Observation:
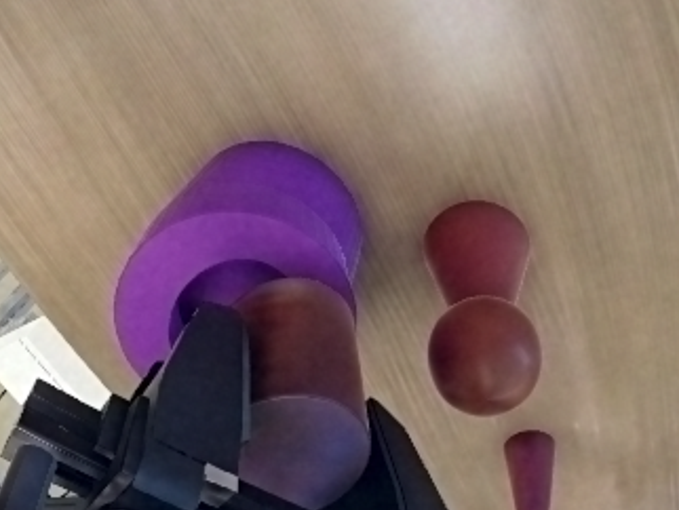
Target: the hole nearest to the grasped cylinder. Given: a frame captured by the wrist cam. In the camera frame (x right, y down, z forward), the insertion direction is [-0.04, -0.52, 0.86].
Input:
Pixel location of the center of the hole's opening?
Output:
(233, 327)

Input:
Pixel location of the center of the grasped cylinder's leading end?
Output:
(281, 345)

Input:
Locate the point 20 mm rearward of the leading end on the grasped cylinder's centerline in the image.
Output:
(280, 400)

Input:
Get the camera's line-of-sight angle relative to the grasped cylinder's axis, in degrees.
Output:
39

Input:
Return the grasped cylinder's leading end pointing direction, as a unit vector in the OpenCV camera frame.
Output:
[-0.02, -0.60, 0.80]

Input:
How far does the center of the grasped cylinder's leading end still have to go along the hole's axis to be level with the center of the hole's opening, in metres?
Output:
0.013 m

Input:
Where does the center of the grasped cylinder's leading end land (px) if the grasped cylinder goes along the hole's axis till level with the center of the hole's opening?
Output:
(281, 318)

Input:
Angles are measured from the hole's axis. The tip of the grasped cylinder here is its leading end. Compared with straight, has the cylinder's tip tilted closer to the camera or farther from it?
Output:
Closer to the camera.

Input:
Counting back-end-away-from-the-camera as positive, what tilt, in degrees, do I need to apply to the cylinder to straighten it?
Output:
-6 degrees

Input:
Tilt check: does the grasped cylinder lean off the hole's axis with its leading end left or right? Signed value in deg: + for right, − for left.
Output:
0

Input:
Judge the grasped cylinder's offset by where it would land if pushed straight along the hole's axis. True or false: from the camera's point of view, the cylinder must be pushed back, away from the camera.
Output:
True

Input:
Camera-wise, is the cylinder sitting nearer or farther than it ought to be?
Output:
nearer

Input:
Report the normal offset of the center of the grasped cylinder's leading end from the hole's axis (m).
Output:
0.013
